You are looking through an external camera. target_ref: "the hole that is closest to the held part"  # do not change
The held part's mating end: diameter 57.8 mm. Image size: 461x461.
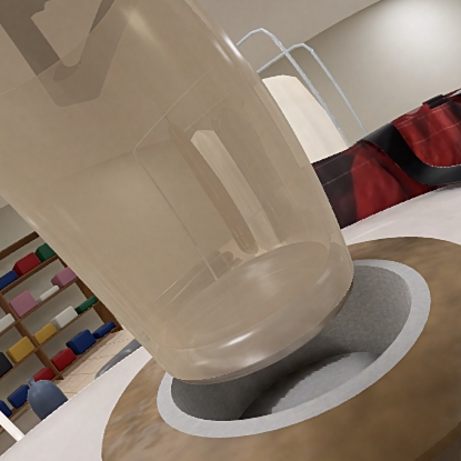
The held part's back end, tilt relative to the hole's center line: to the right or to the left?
Left
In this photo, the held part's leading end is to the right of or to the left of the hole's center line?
Left
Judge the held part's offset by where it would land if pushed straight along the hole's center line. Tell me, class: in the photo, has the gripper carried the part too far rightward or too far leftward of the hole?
It has carried it too far leftward.
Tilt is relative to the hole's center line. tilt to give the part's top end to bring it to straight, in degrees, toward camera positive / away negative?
-3°
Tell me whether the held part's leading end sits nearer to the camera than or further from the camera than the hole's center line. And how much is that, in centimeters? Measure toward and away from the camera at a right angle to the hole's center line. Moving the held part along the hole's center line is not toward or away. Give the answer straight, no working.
Further, 1.02 cm
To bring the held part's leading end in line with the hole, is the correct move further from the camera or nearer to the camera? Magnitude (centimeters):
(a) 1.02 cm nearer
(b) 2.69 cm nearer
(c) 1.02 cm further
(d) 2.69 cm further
a
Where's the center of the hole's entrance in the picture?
[283, 327]
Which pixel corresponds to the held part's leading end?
[258, 315]
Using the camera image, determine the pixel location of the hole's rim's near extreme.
[320, 396]
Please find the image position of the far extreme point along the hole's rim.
[263, 294]
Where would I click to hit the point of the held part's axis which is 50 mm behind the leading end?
[139, 143]
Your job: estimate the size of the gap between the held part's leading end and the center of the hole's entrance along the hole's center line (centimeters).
0.15 cm
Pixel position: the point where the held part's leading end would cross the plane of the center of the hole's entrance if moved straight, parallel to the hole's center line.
[261, 320]
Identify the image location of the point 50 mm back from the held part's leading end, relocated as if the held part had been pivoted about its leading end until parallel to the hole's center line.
[148, 140]
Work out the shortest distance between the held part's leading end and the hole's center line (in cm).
1.10 cm
